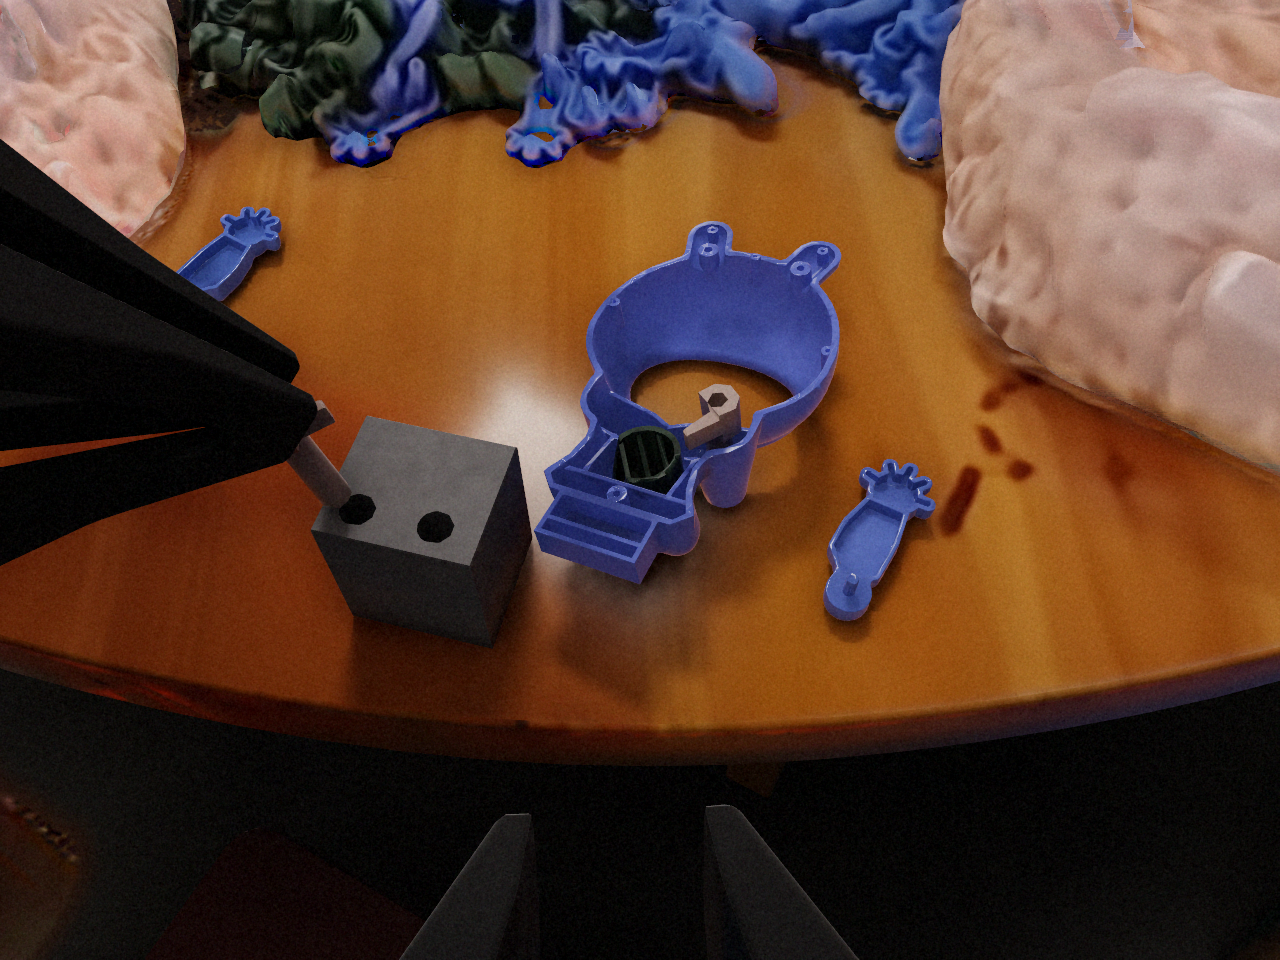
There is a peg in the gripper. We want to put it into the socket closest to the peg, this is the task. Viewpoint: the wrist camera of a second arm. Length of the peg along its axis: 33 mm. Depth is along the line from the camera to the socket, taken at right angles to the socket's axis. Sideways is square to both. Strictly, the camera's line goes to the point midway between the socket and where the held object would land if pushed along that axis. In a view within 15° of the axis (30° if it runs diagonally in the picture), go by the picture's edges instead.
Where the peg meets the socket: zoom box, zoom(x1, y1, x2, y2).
zoom(250, 410, 410, 570)
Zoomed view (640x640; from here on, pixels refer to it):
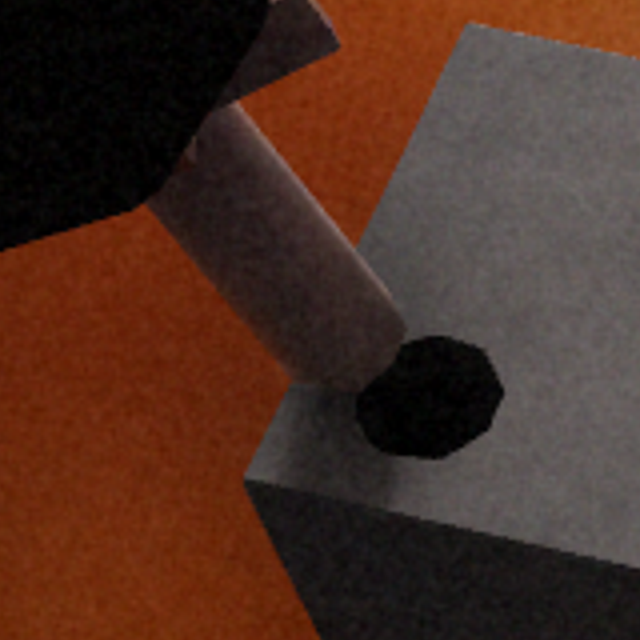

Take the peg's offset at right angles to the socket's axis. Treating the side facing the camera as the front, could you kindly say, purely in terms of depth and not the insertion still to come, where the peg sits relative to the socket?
Behind it

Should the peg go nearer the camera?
Yes

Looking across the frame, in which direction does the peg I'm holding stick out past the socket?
To the left.

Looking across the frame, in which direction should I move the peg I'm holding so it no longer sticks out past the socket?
To the right.

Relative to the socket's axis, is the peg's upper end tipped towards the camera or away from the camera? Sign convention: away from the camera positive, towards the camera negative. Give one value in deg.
-0.5

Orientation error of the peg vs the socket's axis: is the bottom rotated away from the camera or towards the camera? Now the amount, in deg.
0.5° away

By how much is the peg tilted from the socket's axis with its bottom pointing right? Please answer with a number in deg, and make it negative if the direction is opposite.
9.1

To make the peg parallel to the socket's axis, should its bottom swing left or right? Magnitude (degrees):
9.1° left

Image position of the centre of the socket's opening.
[430, 398]

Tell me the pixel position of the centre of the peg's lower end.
[345, 340]

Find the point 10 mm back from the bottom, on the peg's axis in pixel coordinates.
[266, 245]

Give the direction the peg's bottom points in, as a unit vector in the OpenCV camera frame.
[0.14, 0.48, 0.87]

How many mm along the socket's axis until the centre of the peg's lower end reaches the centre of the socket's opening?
3 mm
